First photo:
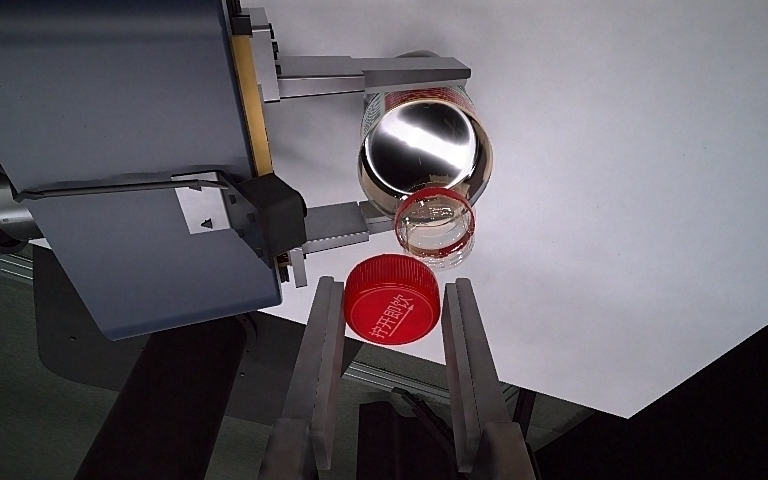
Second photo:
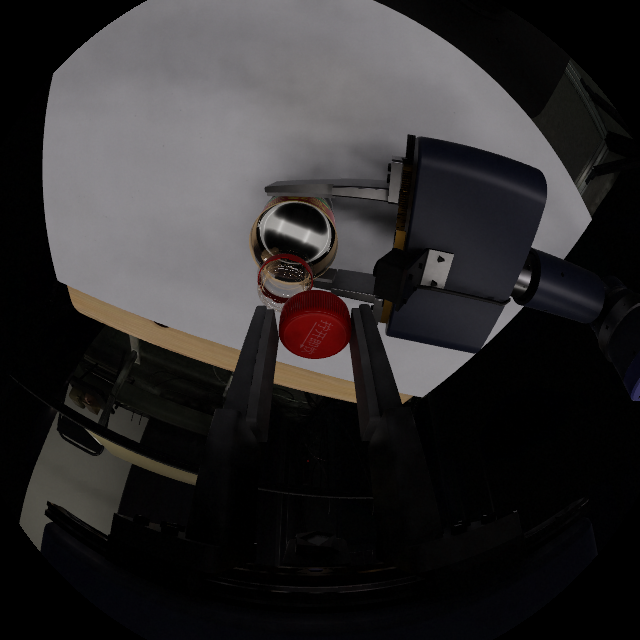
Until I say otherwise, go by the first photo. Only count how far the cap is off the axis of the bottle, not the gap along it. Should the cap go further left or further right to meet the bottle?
right
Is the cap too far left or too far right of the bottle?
left
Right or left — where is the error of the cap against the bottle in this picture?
Left
